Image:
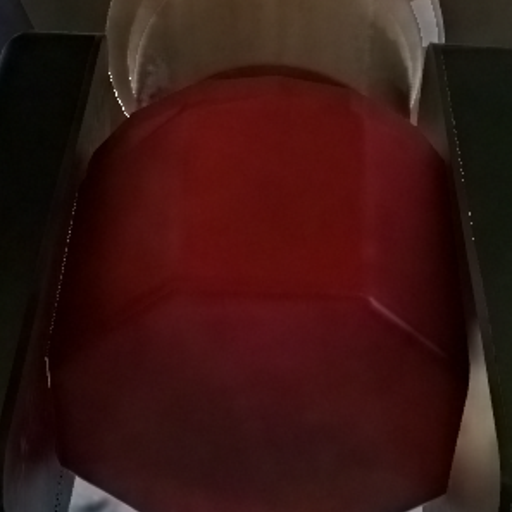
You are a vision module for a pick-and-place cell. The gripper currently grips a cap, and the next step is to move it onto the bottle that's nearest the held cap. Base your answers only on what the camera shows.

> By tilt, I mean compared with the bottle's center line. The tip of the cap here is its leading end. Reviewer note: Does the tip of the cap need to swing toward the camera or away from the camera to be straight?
The tip needs to swing 13° away from the camera.
